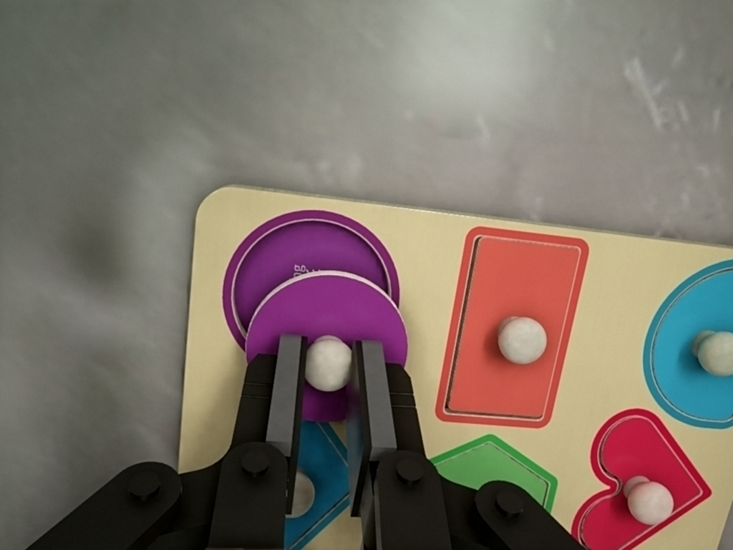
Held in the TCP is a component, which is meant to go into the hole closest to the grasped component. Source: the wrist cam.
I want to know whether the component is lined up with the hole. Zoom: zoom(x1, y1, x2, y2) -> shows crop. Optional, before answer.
zoom(100, 120, 530, 550)
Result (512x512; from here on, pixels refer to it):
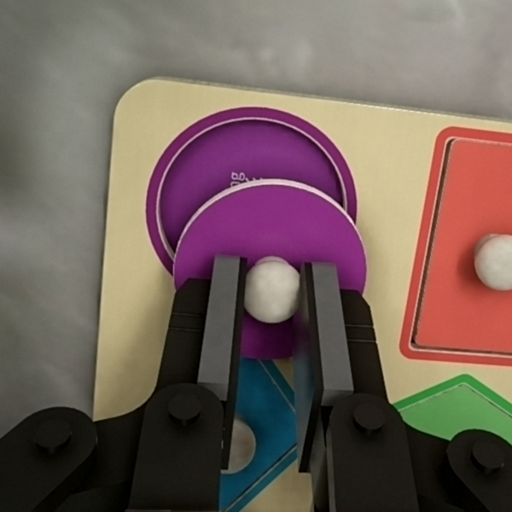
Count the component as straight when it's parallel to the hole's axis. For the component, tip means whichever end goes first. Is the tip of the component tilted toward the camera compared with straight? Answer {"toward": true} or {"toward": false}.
{"toward": true}
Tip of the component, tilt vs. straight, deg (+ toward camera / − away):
4°
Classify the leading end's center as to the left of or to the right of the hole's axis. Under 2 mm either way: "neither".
Right
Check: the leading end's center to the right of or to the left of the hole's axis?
Right
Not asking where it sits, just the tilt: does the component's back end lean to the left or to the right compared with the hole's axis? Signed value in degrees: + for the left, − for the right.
1
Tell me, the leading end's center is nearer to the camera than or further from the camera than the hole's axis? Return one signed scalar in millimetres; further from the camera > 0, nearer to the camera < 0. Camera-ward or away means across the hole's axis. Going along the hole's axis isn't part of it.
11
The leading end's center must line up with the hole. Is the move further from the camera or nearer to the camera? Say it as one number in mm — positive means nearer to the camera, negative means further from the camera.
11
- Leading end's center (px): (270, 269)
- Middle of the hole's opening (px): (253, 211)
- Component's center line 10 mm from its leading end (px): (272, 289)
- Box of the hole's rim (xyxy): [158, 119, 343, 296]
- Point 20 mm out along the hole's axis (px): (255, 239)
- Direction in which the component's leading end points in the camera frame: [-0.10, -0.31, 0.94]
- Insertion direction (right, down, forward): [-0.11, -0.25, 0.96]
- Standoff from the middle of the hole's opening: 10 mm
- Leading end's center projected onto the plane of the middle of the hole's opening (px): (268, 253)
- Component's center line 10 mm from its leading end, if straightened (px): (273, 286)
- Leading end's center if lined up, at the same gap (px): (254, 224)
